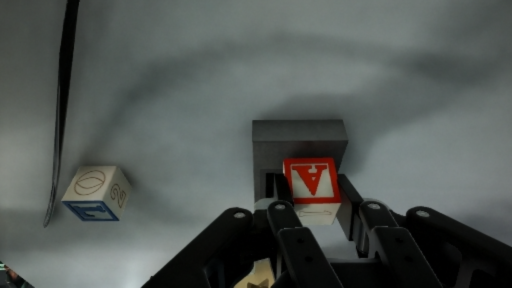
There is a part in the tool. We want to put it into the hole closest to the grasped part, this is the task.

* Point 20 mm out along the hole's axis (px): [293, 213]
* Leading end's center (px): [306, 171]
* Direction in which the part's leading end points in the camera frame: [0.00, -0.79, 0.62]

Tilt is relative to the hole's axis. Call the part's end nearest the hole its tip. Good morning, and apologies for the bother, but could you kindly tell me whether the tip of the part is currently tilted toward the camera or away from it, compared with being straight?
Toward
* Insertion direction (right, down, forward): [0.01, -0.74, 0.68]
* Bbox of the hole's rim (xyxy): [265, 172, 319, 201]

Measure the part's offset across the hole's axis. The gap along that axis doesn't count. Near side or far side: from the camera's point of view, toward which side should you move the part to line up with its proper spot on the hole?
Far side

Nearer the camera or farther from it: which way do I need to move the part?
Farther from it.
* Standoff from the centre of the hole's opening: 2 mm
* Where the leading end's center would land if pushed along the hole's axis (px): [305, 169]
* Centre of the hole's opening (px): [290, 187]

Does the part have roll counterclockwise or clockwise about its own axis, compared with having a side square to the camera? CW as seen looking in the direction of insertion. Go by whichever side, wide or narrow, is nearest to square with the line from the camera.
Clockwise
